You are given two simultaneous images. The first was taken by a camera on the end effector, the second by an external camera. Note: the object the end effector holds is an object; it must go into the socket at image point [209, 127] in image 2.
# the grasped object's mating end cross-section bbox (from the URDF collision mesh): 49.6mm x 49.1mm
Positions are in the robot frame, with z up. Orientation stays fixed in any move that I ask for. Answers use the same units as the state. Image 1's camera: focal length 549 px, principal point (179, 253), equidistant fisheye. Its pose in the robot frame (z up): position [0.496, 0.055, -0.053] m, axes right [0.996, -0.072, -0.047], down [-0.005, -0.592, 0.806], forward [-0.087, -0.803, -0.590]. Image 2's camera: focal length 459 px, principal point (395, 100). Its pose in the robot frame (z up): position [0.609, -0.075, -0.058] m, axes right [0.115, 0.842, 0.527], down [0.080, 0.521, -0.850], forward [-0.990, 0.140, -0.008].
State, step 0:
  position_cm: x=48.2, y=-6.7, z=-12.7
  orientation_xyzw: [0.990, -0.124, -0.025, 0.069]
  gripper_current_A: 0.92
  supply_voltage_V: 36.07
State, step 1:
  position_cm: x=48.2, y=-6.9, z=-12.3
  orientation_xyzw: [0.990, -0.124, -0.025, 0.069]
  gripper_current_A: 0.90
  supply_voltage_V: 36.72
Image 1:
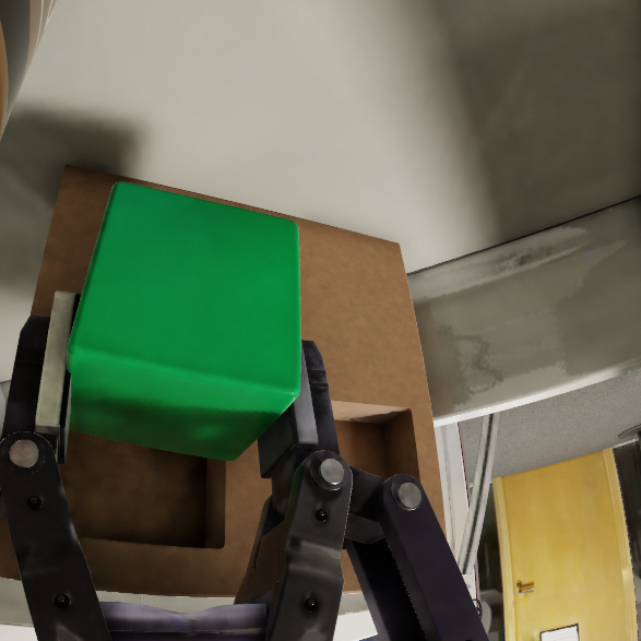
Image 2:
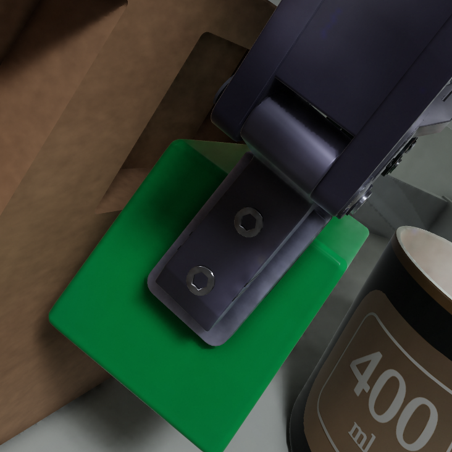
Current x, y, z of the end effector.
x=48.2, y=-6.9, z=-12.3
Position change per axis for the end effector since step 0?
x=0.0, y=-0.2, z=0.4
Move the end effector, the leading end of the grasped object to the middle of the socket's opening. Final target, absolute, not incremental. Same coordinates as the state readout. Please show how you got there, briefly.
Now at x=48.2, y=-6.9, z=-12.3
Move by x=-0.4, y=-0.3, z=2.6
x: 48.2 - 0.4 = 47.8
y: -6.9 - 0.3 = -7.2
z: -12.3 + 2.6 = -9.7
Final answer: x=47.8, y=-7.2, z=-9.7
